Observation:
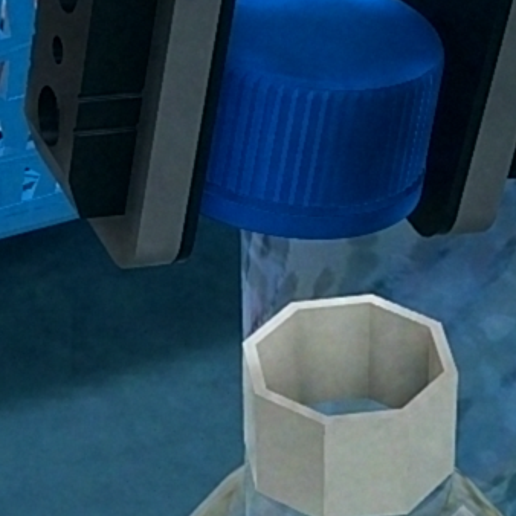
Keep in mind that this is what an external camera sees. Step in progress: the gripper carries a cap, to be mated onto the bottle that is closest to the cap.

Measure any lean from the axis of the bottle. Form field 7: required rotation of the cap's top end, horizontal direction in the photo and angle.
Left, 9.3°
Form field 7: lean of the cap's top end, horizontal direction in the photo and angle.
Right, 9.3°
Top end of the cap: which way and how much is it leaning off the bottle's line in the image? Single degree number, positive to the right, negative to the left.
9.3°
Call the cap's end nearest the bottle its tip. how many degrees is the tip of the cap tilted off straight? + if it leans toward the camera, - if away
+6.2°
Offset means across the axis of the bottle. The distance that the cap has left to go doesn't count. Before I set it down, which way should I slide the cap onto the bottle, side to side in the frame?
Right
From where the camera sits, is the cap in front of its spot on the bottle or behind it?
in front
